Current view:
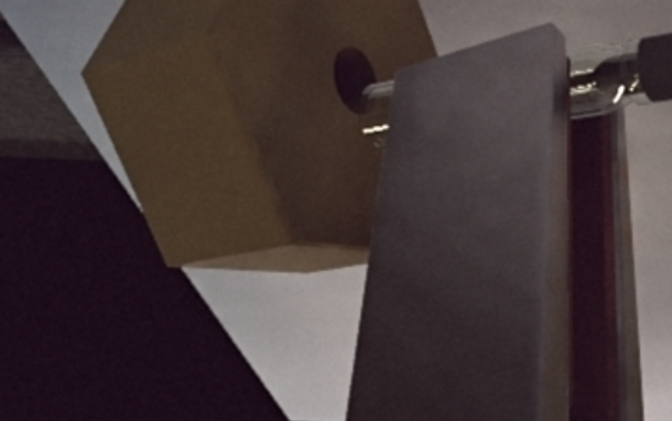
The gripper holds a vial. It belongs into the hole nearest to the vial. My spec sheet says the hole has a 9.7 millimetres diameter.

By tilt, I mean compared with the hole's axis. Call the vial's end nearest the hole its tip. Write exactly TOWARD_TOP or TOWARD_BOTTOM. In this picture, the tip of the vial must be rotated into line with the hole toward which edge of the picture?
TOWARD_BOTTOM
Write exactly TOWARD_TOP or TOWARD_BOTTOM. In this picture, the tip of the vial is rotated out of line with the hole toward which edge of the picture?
TOWARD_TOP
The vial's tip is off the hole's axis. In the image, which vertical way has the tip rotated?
Up
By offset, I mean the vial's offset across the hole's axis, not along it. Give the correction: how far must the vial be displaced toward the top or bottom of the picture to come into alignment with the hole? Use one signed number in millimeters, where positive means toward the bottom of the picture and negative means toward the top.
-5 mm
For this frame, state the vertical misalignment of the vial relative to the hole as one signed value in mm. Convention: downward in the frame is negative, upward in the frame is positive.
-5 mm
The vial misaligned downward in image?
Yes
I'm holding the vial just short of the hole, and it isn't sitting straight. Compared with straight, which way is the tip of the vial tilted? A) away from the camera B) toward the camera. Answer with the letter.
A
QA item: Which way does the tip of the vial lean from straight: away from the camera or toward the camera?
The tip leans 1.8° away from the camera.
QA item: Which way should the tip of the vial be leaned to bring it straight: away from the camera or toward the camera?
The tip should be leaned 1.8° toward the camera.
